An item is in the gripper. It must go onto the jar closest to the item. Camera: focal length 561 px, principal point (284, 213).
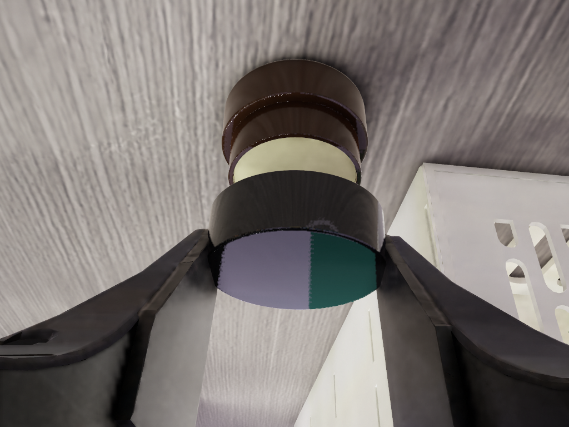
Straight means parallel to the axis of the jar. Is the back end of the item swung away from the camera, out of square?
Yes
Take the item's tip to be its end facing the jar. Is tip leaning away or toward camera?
toward
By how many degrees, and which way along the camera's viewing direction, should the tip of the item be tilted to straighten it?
5° away from the camera
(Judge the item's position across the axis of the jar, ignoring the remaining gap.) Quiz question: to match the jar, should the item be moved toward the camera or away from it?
Away from it
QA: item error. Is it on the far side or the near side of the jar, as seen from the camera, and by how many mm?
Near side, 10.3 mm
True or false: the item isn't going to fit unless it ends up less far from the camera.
False
